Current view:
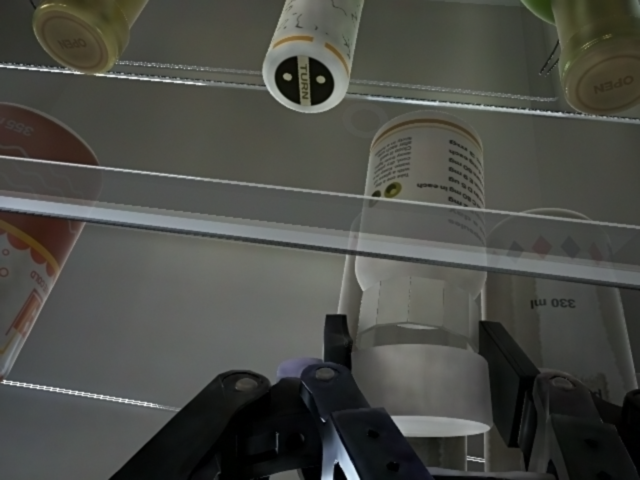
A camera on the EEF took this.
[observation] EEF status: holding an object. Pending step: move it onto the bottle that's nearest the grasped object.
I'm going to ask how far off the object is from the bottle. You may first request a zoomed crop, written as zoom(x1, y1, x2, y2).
zoom(310, 230, 560, 480)
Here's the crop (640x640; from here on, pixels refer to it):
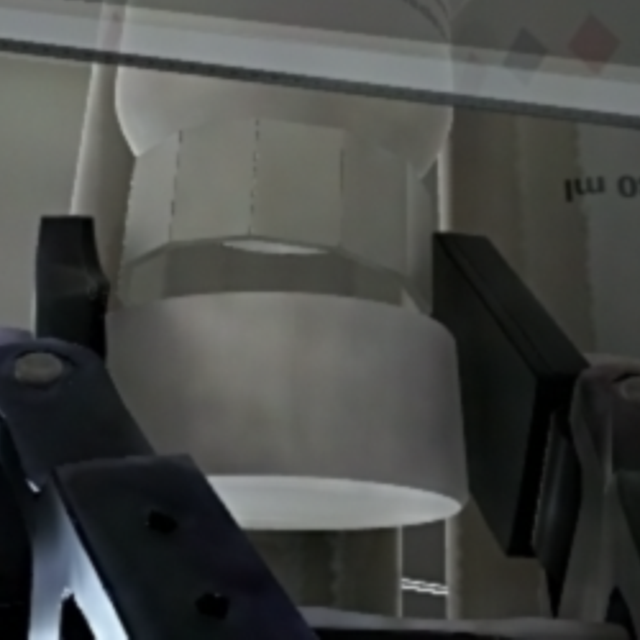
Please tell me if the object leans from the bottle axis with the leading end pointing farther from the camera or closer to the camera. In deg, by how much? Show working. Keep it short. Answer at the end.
Leading end at (263, 343)
10 mm back along its center line: (266, 428)
If it were straight, that would be at (258, 425)
The difference has a component of 2.9 px farther from the camera
At about 2.64 px/mm, that's 2.9 / 2.64 = 1.1 mm
Its back end leans asin(1.1 / 10) = 6° that way, so its leading end points closer to the camera
Answer: Closer, 6°
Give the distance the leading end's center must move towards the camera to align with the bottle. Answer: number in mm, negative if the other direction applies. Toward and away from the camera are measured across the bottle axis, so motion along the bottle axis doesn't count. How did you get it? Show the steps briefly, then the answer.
Leading end at (263, 343), bottle at (269, 305)
Gap along the axis ≈ 5.0 mm
Pushed straight on, it lands at (265, 304)
Its miss has a component of 0.3 px closer to the camera
Scale that way ≈ 3.14 px/mm
Offset = 0.3 / 3.14 = 0.1 mm
Answer: -0.1
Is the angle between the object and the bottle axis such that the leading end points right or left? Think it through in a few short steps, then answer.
Leading end at (263, 343)
10 mm back along its center line: (266, 428)
If it were straight, that would be at (258, 425)
The difference has a component of 8.6 px right
At about 8.74 px/mm, that's 8.6 / 8.74 = 1.0 mm
Its back end leans asin(1.0 / 10) = 6° that way, so its leading end points left
Answer: Left
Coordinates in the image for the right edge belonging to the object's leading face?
(453, 345)
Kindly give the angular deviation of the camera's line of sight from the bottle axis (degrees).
68°
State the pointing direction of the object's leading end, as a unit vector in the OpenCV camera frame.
[0.05, -0.88, 0.46]
